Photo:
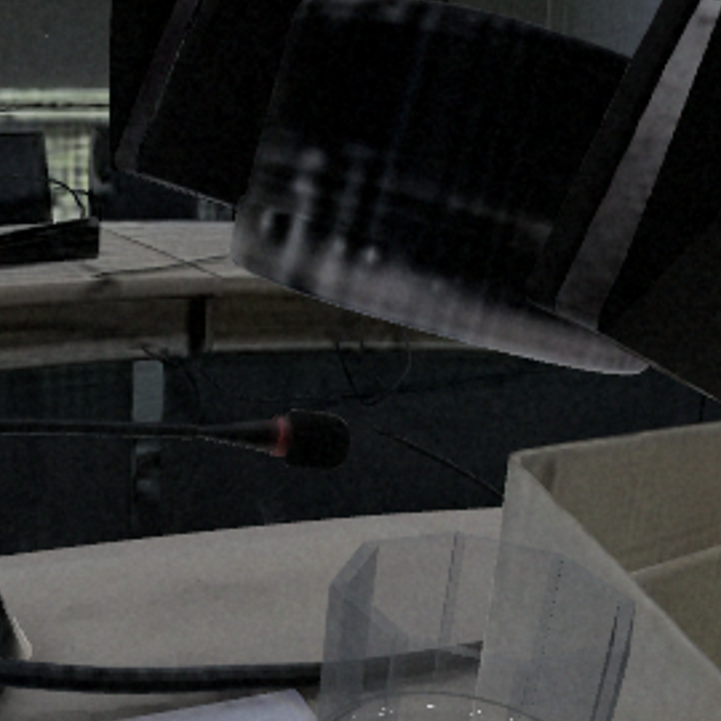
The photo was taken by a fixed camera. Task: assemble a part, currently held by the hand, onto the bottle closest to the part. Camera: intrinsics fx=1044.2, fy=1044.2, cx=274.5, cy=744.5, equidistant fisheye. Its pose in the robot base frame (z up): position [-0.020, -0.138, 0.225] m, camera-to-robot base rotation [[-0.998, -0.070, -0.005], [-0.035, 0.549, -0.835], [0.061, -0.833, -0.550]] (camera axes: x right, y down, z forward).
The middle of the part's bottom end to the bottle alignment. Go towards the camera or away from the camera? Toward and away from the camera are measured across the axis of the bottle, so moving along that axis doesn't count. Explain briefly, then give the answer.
Lower end at (440,302), bottle at (488,591)
Gap along the axis ≈ 23.3 mm
Pushed straight on, it lands at (406,585)
Its miss has a component of 7.4 px towards the camera
Scale that way ≈ 4.87 px/mm
Offset = 7.4 / 4.87 = 1.5 mm
Final answer: away
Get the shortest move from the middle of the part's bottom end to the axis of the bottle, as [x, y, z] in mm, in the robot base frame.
[-6.9, -0.3, 0.0]
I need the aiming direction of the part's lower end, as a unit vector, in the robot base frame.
[0.15, 0.00, -0.99]
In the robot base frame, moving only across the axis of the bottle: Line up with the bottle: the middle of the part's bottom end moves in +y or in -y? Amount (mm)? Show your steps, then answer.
Move right ≈ 6.8 mm, along [-0.99, 0.17, 0.00]
Move away from the camera ≈ 1.5 mm, along [-0.17, -0.99, 0.00]
y: 6.8 × 0.17 + 1.5 × -0.99 = -0.3 mm
Final answer: 0.3 mm -y
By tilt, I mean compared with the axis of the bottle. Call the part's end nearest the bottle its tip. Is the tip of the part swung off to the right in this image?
No.
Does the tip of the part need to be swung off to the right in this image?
Yes.
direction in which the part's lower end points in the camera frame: [-0.21, 0.81, 0.55]
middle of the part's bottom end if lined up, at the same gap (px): (531,313)
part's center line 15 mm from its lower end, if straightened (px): (461,105)
